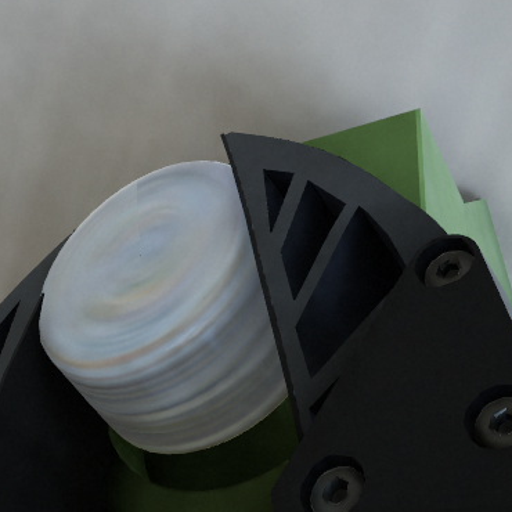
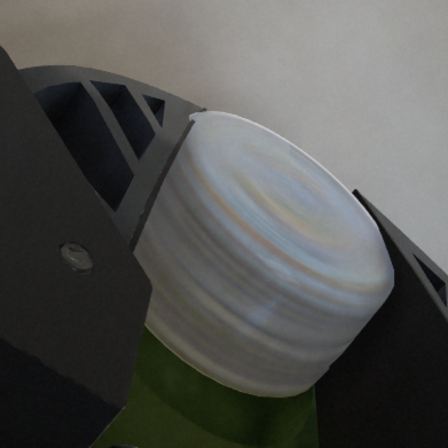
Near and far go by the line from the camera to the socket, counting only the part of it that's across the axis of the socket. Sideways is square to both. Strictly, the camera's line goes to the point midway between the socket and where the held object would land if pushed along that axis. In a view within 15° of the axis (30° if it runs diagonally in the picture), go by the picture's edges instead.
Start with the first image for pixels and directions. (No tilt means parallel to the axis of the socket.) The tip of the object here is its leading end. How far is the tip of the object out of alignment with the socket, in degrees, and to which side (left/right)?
4 degrees, right
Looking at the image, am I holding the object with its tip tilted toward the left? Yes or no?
No
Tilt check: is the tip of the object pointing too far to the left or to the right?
right
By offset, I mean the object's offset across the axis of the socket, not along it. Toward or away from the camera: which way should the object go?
Toward the camera
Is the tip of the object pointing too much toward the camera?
Yes
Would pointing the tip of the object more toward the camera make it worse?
Yes
